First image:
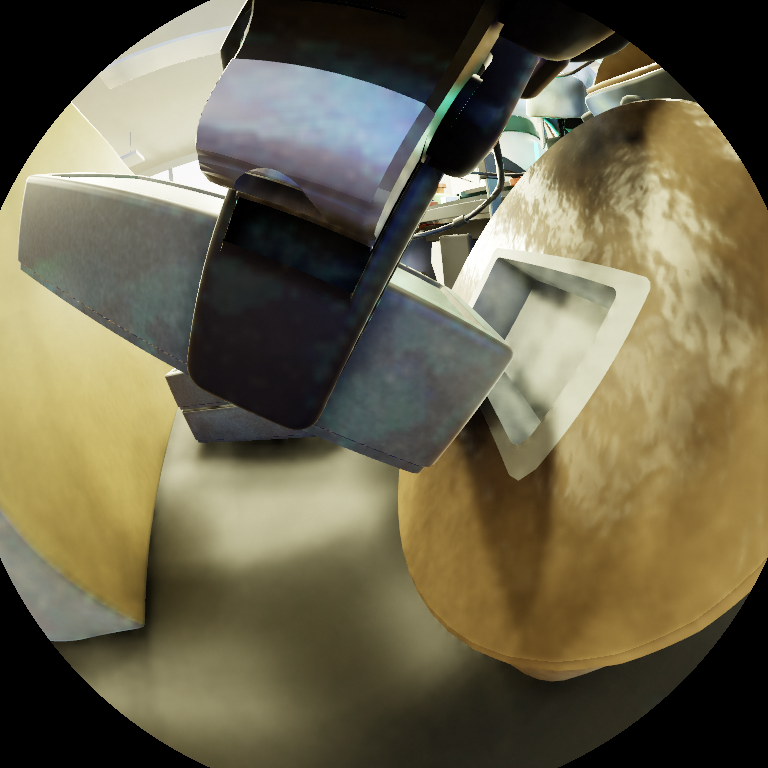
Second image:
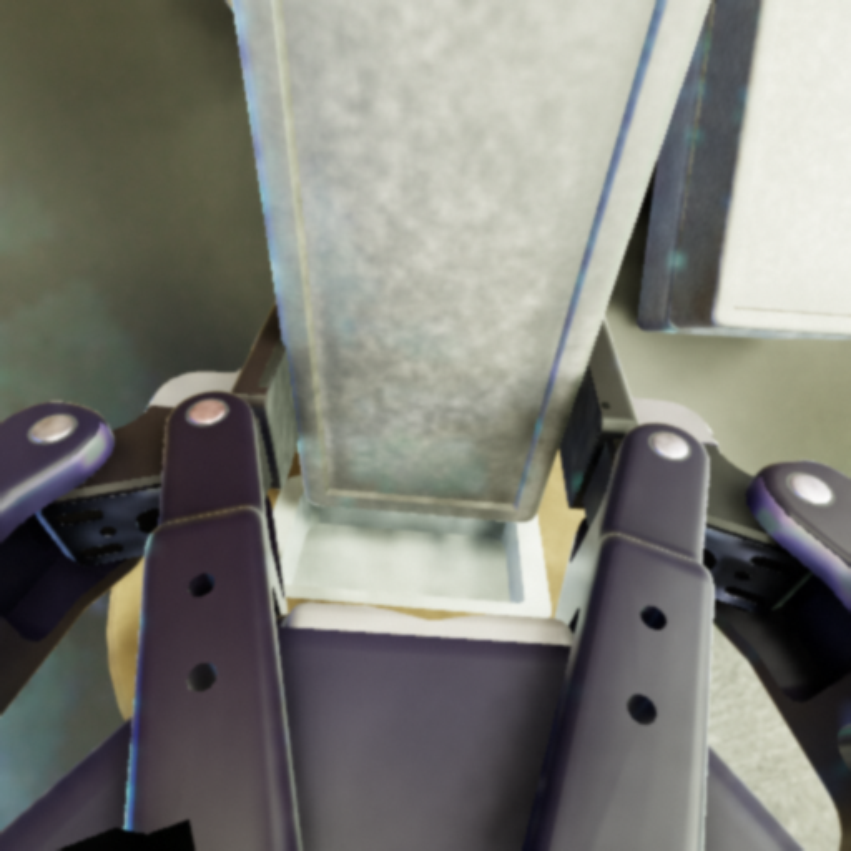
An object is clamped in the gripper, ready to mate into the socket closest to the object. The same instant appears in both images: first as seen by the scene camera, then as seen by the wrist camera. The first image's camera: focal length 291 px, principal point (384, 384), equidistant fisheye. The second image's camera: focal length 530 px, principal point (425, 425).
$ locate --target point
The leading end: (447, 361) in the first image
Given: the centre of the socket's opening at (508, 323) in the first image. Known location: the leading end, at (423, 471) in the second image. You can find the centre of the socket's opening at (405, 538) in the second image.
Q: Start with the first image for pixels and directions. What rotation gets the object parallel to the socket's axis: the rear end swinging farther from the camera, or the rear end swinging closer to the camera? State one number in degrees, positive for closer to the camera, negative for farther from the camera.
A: -1

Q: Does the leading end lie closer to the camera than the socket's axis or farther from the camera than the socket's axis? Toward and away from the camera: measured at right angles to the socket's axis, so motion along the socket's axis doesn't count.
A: Farther

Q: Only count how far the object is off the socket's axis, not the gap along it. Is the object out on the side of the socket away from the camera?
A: Yes

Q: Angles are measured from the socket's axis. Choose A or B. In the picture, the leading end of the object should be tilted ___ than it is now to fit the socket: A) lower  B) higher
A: B

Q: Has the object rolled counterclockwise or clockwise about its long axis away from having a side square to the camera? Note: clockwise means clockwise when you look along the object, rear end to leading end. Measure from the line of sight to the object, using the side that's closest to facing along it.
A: Clockwise

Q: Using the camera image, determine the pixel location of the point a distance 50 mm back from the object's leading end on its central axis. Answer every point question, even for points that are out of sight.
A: (253, 273)

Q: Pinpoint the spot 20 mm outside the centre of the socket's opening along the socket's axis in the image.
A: (428, 283)

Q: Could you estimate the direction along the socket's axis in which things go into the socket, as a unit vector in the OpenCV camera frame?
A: [0.93, 0.35, 0.15]

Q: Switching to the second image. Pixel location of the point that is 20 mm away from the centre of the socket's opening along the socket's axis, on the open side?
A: (408, 478)

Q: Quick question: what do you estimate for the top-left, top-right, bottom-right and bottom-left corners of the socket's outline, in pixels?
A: (304, 483), (514, 500), (525, 603), (273, 583)

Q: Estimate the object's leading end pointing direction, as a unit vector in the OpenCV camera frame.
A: [-0.06, 0.72, 0.69]

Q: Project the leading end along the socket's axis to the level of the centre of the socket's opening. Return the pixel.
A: (421, 492)

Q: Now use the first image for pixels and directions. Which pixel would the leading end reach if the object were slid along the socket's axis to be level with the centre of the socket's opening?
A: (473, 373)

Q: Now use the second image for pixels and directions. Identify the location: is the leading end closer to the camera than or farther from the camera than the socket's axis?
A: Farther

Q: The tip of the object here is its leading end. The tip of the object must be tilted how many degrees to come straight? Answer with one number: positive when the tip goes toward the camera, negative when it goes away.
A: +4°

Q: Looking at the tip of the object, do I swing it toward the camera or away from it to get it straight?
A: Toward

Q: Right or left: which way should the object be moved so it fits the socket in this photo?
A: left

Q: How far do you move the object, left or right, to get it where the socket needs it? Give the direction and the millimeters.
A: 3.2 mm left
